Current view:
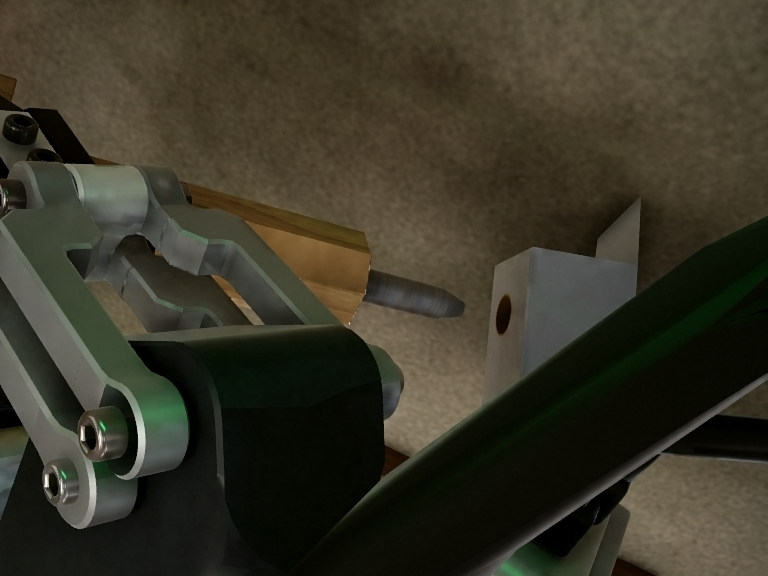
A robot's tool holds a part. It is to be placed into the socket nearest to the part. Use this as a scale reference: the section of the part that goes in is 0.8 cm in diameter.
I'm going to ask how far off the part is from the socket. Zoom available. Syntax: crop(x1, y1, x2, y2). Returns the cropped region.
crop(310, 190, 550, 430)
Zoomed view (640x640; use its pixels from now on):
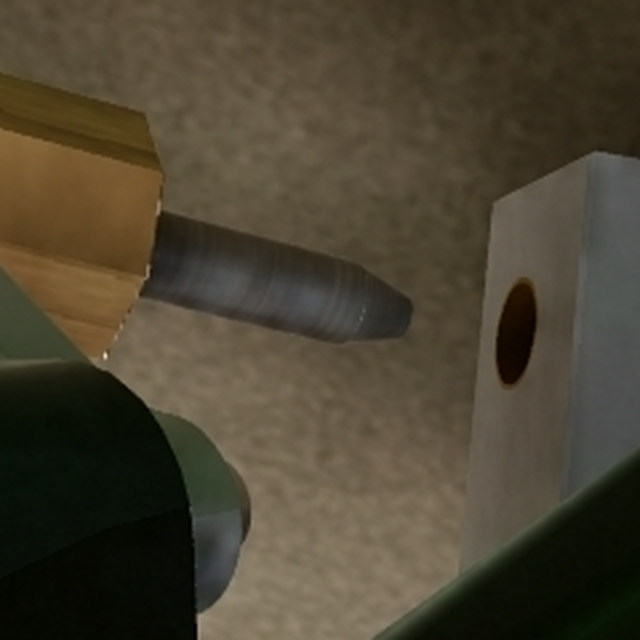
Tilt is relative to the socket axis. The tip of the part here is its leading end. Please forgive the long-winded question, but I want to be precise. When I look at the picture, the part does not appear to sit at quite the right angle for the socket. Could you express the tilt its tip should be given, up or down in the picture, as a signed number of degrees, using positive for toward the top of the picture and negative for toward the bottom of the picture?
+5°
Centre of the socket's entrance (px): (515, 333)
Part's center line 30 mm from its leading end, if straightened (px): (88, 267)
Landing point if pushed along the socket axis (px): (536, 338)
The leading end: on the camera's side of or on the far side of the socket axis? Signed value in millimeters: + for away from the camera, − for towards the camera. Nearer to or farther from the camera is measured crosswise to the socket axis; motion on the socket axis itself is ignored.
-5.7
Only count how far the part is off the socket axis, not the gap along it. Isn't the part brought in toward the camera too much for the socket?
Yes
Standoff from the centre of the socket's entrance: 13.2 mm
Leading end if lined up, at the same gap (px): (385, 312)
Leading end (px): (403, 317)
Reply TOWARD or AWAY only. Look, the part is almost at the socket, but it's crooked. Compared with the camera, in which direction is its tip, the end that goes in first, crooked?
AWAY
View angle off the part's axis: 62°
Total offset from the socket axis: 5.7 mm
